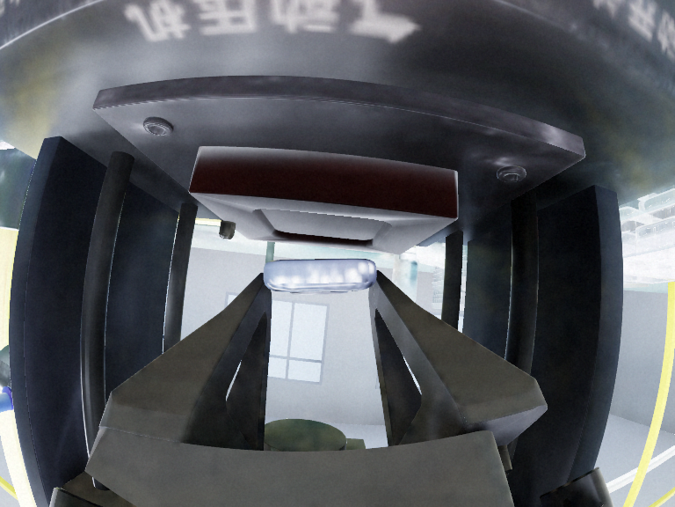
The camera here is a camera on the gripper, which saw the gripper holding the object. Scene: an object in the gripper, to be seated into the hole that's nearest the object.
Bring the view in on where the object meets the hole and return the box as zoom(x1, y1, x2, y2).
zoom(180, 110, 410, 340)
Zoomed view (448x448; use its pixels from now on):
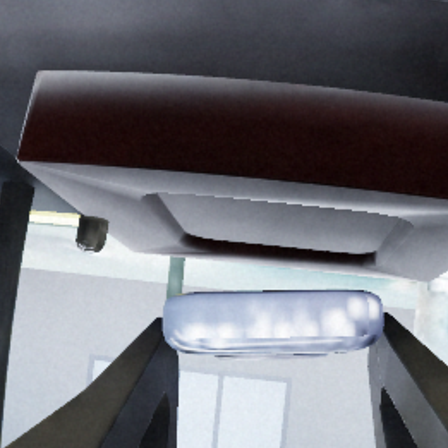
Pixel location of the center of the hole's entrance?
(277, 237)
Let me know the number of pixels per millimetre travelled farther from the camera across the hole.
1.0
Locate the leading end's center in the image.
(270, 301)
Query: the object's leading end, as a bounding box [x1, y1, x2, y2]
[156, 286, 391, 310]
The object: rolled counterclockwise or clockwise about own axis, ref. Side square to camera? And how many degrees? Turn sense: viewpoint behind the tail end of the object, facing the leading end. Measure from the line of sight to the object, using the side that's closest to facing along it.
clockwise, 2°
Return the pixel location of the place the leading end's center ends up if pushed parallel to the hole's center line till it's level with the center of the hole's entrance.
(277, 237)
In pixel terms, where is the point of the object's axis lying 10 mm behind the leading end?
(271, 351)
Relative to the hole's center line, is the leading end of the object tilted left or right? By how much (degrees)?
left, 7°
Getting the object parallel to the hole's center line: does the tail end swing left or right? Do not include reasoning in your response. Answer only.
left
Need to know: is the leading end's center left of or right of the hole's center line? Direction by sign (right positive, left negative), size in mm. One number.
0.0
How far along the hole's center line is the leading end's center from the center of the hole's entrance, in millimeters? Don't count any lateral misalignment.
12.8 mm
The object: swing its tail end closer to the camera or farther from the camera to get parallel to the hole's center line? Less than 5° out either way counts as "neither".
neither
